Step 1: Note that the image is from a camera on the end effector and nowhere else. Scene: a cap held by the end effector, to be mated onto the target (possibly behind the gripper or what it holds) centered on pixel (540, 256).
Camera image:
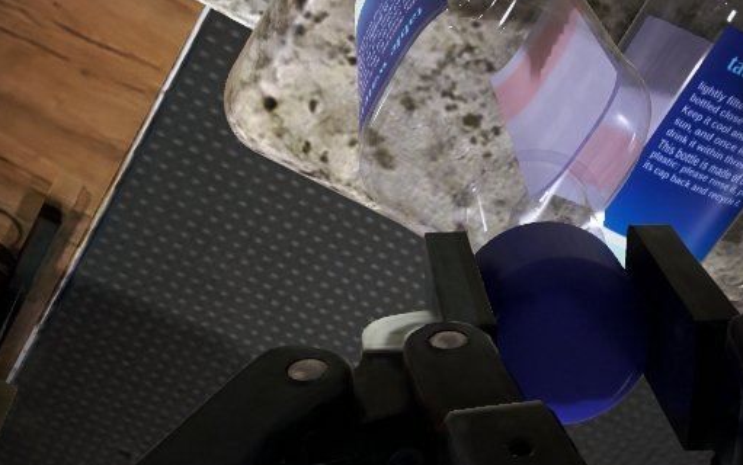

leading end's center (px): [540, 301]
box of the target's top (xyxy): [475, 201, 606, 308]
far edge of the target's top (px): [555, 305]
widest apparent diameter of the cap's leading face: 173 px
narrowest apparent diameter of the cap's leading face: 153 px
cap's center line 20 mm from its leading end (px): [564, 353]
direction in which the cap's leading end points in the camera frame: [-0.02, -0.32, 0.95]
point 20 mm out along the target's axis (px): [561, 322]
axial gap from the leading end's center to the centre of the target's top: 13 mm
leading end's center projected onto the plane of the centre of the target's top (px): [528, 258]

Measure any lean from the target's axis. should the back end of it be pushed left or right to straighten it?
left

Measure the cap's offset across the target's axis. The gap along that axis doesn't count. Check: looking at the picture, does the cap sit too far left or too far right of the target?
Too far left

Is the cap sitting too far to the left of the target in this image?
Yes

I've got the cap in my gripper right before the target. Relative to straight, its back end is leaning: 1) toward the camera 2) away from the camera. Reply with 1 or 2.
1
